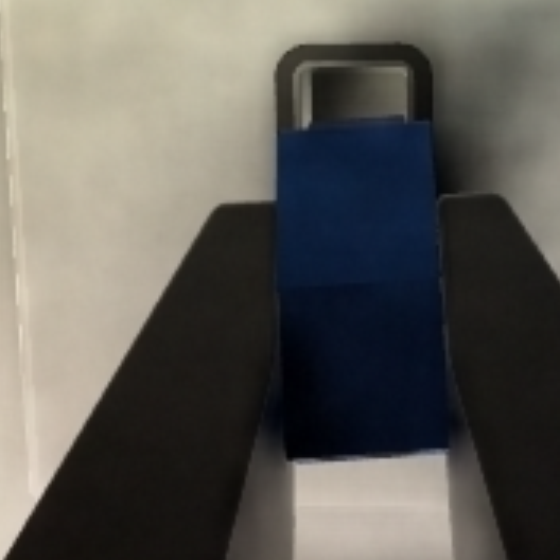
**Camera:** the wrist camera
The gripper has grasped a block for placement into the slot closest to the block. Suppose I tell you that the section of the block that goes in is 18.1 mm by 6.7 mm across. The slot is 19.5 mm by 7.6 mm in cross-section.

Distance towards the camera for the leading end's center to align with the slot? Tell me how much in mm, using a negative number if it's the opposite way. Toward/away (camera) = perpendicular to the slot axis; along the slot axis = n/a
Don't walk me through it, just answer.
1.7
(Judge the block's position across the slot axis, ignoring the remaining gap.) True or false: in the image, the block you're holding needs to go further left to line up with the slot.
True
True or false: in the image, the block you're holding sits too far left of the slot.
False
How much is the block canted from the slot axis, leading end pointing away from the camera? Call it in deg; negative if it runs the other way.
11
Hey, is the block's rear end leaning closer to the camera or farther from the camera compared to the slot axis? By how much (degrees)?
11° closer
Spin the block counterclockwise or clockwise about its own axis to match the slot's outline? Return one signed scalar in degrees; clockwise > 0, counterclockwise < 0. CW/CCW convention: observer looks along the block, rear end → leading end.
3
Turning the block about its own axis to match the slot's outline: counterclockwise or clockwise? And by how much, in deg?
3° clockwise
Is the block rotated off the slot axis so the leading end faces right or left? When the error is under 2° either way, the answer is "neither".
neither
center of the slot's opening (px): (356, 197)
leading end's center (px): (365, 247)
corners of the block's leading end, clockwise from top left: (308, 121), (405, 115), (422, 372), (326, 379)
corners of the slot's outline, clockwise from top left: (299, 68), (407, 67), (410, 321), (306, 322)
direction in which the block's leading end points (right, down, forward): [-0.01, -0.03, 1.00]
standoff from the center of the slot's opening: 4.5 mm
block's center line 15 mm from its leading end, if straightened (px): (360, 354)
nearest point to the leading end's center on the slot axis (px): (354, 223)
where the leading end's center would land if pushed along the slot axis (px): (366, 220)
